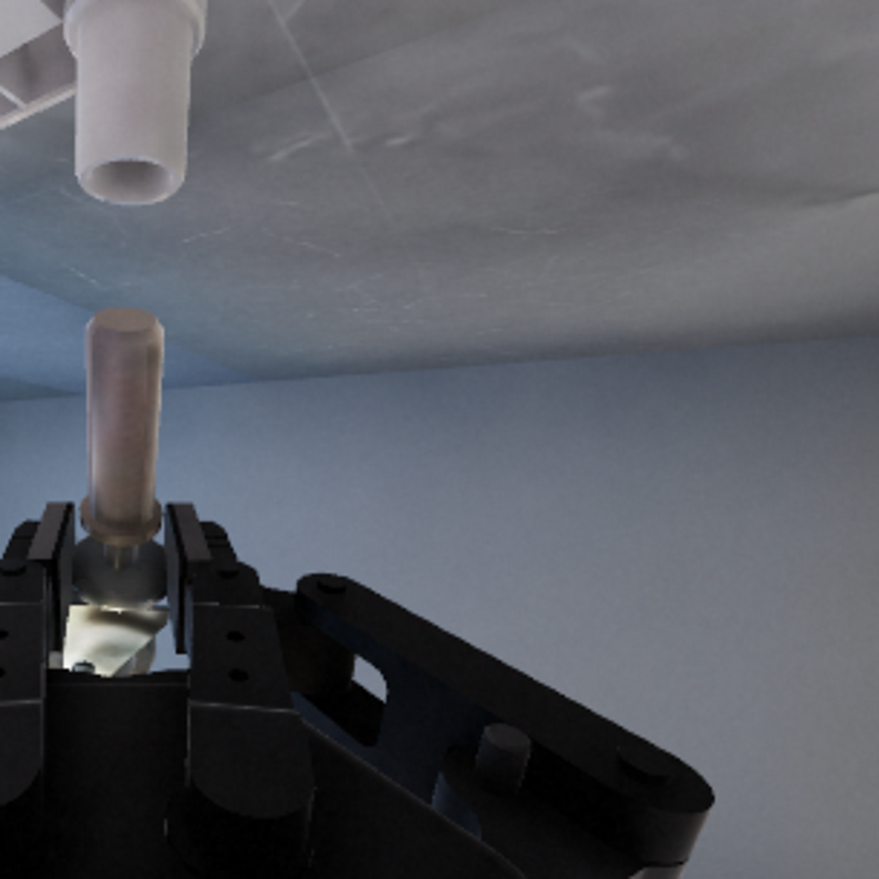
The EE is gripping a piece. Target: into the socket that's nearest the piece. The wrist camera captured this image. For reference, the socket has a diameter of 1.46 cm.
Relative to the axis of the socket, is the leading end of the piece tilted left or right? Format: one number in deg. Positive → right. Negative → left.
0
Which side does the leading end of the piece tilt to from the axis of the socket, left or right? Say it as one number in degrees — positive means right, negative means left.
0
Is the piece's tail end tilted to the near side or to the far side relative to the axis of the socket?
Far side
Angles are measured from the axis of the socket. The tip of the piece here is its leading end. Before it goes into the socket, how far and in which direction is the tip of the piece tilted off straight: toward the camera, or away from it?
37° toward the camera
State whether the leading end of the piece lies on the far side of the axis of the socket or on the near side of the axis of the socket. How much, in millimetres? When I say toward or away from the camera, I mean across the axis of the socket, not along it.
Near side, 3 mm
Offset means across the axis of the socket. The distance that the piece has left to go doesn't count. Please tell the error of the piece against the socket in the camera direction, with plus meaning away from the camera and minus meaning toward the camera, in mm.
-3 mm
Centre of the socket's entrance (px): (130, 182)
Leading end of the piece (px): (125, 318)
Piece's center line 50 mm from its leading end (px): (117, 526)
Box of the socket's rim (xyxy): [89, 160, 171, 201]
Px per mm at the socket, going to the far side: 2.7
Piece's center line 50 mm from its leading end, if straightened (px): (117, 591)
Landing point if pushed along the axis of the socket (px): (129, 174)
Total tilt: 37°
